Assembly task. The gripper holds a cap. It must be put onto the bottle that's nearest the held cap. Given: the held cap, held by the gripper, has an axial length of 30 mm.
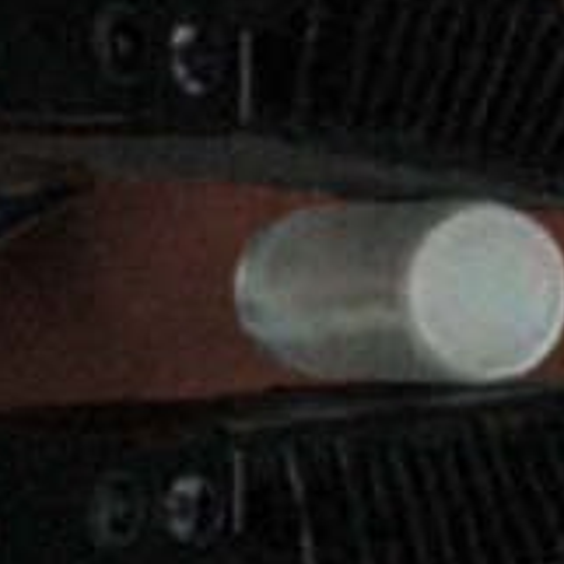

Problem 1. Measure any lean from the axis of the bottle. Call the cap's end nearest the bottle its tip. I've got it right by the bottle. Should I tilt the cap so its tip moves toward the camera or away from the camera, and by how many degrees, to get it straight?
Tip toward the camera, 3°
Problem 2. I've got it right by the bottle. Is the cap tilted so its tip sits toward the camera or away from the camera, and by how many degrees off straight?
Tip away from the camera, 3°
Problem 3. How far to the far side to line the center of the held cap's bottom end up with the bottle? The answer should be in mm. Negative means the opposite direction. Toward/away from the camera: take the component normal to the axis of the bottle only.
-9.1
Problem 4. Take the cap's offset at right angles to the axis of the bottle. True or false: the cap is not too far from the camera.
False
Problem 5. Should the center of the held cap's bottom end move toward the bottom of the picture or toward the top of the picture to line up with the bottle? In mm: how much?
Up, 17.2 mm
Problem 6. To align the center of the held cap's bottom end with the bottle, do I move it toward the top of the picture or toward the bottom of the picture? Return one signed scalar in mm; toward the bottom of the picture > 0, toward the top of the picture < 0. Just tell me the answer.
-17.2
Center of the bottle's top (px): (124, 118)
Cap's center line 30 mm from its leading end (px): (490, 292)
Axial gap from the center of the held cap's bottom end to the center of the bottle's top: 15.6 mm
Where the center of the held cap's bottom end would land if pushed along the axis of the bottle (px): (241, 291)
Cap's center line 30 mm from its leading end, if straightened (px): (506, 291)
